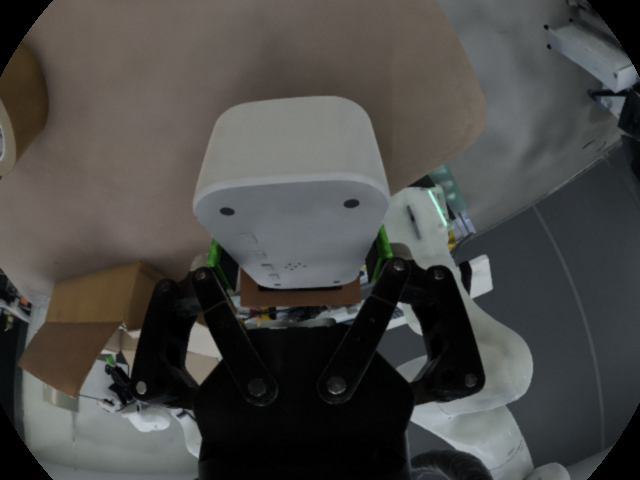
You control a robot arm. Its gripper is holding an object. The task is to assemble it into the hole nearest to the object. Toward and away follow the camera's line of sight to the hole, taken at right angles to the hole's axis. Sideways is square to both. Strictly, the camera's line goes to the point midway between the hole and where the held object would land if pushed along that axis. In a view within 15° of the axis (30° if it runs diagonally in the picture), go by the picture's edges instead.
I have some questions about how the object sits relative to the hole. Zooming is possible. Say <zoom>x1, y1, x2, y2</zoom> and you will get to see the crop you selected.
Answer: <zoom>230, 90, 550, 410</zoom>
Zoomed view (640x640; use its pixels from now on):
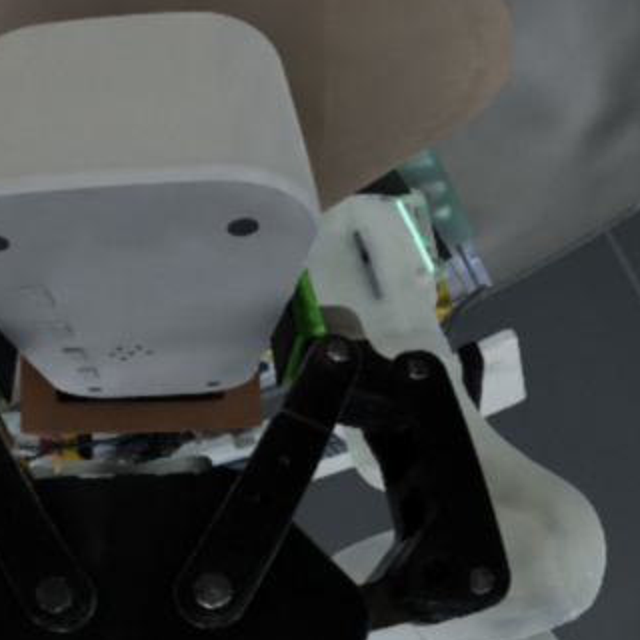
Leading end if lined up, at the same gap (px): (151, 343)
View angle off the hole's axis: 16 deg
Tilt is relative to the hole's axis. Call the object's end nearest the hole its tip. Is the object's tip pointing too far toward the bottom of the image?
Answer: Yes
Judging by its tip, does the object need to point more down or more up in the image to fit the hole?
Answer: up
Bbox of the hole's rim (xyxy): [56, 292, 224, 402]
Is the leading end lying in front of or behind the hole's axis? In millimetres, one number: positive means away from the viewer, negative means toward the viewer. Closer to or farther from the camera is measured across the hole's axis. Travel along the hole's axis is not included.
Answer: 0.8
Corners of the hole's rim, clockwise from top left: (57, 292), (220, 299), (224, 400), (56, 402)
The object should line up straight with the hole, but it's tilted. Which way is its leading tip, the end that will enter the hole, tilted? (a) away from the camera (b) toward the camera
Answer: a
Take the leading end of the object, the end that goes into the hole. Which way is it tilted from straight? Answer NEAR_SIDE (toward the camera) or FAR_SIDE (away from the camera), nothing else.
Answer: FAR_SIDE
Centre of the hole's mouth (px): (142, 348)
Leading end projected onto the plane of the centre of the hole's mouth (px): (144, 348)
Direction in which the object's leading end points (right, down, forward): [0.01, 0.41, 0.91]
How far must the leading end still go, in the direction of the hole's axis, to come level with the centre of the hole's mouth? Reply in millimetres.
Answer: Hard to tell from this far: about 11 to 34 mm. A closer look would help.
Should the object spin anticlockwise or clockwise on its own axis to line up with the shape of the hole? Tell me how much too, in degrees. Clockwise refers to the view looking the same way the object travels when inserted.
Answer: 0 deg
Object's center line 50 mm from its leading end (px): (144, 291)
